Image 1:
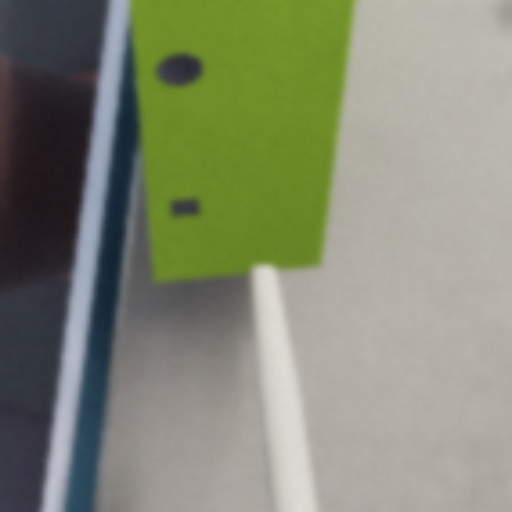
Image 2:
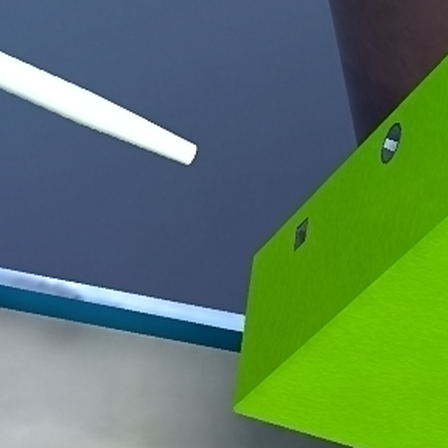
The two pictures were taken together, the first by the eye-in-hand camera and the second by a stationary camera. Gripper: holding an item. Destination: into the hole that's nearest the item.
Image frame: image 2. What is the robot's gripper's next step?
Tilt the item's rear end 6 degrees toward the bottom of the picture and 4 degrees away from the viewer, pivoting on its leading end. Shift the item 11.1 mm toward the top of the picture and 2.9 mm toward the viewer. Then slide it straight in.
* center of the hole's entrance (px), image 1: (179, 70)
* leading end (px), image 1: (262, 270)
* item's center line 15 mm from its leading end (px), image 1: (275, 372)
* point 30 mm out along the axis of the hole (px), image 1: (203, 253)
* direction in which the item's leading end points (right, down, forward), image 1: [-0.04, -0.65, 0.76]
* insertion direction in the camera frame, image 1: [-0.09, -0.73, 0.68]
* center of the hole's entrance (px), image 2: (391, 143)
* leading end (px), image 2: (193, 156)
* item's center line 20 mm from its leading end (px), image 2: (74, 102)
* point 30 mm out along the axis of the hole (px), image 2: (207, 81)
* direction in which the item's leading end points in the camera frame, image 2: [0.87, 0.38, 0.30]
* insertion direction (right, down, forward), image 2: [0.92, 0.30, 0.24]
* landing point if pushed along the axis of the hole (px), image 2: (361, 211)
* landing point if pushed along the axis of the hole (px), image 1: (234, 105)
